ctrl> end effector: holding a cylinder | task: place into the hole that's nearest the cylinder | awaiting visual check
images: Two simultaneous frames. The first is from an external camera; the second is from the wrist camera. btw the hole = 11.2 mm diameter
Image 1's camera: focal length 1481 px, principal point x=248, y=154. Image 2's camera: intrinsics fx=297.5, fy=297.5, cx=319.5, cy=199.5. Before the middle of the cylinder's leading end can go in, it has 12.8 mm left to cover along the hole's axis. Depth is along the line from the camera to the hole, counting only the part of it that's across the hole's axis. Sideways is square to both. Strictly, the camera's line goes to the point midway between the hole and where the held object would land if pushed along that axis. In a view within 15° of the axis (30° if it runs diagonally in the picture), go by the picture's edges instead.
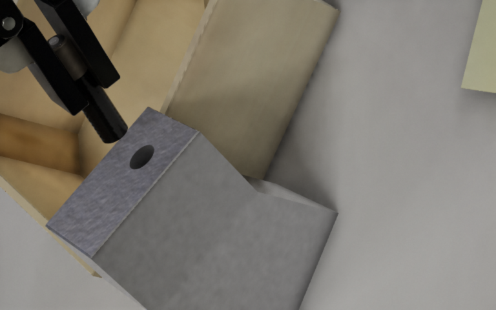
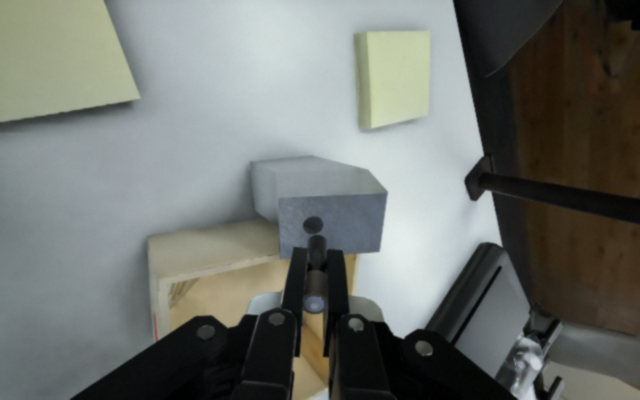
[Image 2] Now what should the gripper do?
Swing the cylinder's rear end 9 deg to the right and 5 deg further from the camera, pivoting on its leading end. Shift the cylinder 3 mm nearer to the camera. Then push it straight in.
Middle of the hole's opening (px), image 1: x=141, y=157
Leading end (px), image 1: x=115, y=133
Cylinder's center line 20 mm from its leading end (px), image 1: x=88, y=92
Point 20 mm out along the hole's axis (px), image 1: x=107, y=122
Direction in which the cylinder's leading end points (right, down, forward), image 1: [0.43, 0.72, 0.55]
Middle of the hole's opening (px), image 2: x=313, y=225
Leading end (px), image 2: x=317, y=243
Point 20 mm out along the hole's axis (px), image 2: x=318, y=246
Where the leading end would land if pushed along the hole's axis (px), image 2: x=313, y=230
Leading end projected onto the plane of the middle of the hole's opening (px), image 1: x=137, y=155
